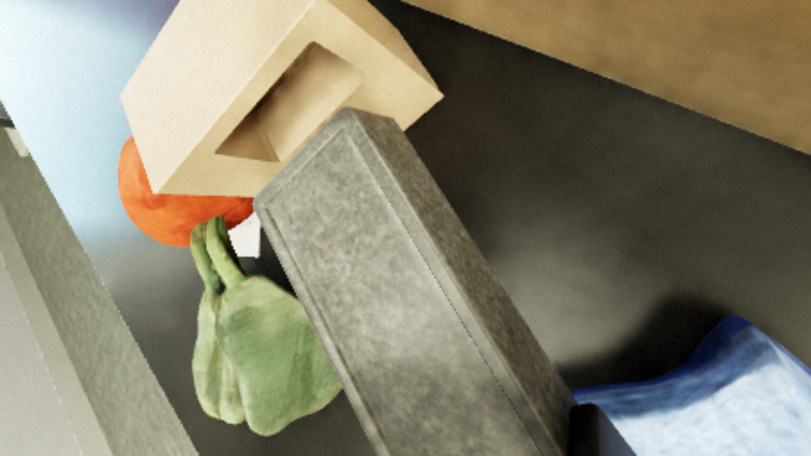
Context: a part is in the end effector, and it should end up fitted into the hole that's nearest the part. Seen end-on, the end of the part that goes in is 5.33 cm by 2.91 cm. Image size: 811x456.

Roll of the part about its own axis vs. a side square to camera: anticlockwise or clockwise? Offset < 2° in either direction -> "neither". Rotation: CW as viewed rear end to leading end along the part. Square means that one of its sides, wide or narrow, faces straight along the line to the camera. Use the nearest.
anticlockwise

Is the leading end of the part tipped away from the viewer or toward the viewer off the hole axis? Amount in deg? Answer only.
4° toward

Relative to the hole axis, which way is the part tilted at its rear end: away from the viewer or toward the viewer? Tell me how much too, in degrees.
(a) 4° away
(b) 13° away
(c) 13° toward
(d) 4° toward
a

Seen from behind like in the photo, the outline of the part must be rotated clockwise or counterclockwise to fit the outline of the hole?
clockwise

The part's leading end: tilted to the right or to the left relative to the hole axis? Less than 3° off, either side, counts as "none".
none
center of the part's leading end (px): (322, 157)
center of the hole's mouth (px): (293, 113)
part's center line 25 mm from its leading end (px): (356, 217)
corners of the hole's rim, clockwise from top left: (312, 39), (369, 75), (280, 163), (212, 153)
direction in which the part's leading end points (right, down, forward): [-0.51, -0.83, 0.21]
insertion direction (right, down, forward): [-0.49, -0.83, 0.29]
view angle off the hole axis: 54°

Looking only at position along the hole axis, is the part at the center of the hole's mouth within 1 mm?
no
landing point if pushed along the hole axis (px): (298, 113)
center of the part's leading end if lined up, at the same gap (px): (316, 157)
